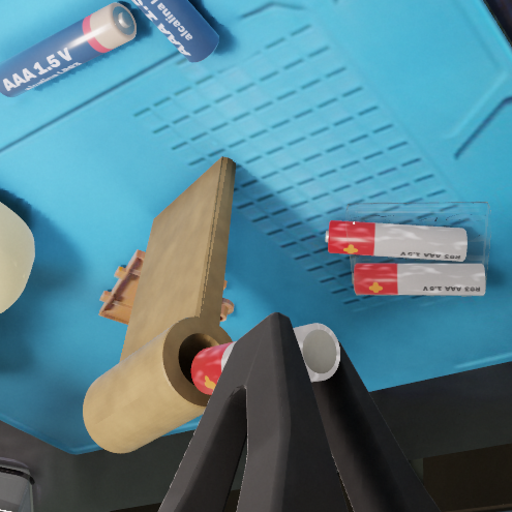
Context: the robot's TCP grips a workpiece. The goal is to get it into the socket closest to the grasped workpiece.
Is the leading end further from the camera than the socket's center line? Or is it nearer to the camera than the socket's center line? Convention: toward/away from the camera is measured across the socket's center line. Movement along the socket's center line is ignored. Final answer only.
Nearer
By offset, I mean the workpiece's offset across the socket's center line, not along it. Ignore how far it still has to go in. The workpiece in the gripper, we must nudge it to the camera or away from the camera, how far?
Away from the camera, 2.6 mm.
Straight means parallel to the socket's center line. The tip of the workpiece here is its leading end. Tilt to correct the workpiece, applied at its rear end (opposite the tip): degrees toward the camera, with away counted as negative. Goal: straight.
-10°
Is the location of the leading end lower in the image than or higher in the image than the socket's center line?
Lower
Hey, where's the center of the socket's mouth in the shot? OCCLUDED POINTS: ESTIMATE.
[202, 360]
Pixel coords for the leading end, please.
[207, 371]
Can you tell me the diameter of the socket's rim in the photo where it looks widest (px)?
57 px
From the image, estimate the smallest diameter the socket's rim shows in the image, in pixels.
46 px
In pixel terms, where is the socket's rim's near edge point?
[182, 372]
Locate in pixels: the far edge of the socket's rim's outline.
[221, 348]
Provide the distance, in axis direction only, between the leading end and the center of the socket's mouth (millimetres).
3.3 mm
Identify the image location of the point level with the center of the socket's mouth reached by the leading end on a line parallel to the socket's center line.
[200, 375]
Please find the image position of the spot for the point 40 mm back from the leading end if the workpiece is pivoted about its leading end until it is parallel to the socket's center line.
[314, 307]
